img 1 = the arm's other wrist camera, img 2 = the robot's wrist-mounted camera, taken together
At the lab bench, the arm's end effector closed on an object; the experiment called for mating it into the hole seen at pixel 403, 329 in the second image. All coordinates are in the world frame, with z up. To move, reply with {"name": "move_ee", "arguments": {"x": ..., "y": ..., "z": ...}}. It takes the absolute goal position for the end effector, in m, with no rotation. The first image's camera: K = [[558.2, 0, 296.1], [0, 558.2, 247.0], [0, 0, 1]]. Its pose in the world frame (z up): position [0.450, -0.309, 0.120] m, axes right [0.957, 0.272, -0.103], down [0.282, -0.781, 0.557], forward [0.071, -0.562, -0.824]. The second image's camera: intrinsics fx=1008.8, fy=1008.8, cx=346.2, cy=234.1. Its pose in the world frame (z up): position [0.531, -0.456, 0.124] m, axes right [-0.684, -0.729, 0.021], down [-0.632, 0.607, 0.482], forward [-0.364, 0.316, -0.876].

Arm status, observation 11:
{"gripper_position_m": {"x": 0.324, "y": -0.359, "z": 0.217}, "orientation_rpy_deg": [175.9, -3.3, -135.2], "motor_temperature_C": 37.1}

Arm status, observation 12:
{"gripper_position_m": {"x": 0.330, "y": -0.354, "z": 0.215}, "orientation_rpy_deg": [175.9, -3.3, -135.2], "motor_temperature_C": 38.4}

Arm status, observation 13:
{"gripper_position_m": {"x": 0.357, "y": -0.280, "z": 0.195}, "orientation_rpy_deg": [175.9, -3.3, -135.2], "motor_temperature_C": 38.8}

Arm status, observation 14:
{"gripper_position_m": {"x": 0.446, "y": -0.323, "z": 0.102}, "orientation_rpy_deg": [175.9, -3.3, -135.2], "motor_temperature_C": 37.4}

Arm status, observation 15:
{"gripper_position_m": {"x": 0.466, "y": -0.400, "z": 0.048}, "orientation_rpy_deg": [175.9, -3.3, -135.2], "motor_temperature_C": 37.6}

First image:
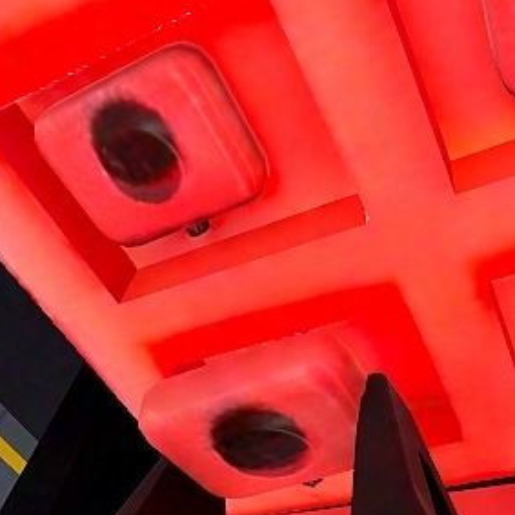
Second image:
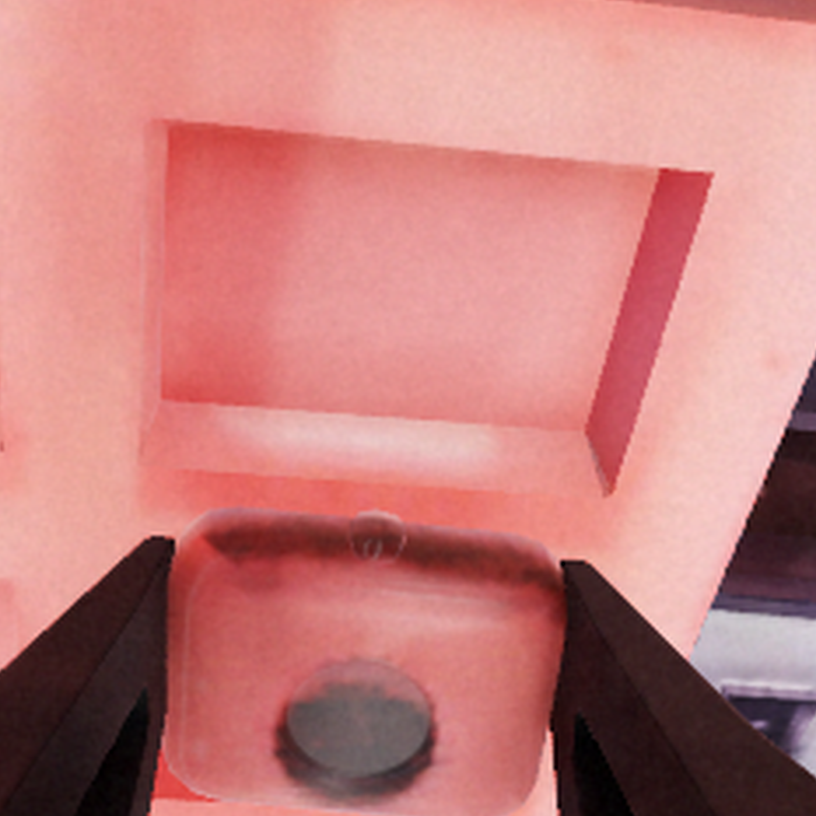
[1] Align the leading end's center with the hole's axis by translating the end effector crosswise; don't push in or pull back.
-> {"name": "move_ee", "arguments": {"x": 0.481, "y": -0.422, "z": 0.048}}
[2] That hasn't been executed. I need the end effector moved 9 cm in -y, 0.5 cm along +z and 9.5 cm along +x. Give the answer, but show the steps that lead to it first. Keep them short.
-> Now at {"x": 0.466, "y": -0.400, "z": 0.048}
Move by {"x": 0.095, "y": -0.090, "z": 0.005}
x: 0.466 + 0.095 = 0.561
y: -0.400 - 0.090 = -0.490
z: 0.048 + 0.005 = 0.053
=> {"name": "move_ee", "arguments": {"x": 0.561, "y": -0.490, "z": 0.053}}
